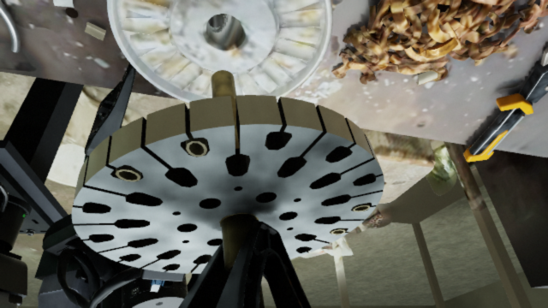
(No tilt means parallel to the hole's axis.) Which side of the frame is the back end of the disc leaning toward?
Right

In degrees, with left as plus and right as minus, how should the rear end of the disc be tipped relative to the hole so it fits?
+7°

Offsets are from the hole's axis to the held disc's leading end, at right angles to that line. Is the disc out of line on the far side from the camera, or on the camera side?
On the far side from the camera, 7.0 mm.

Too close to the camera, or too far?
Too far.
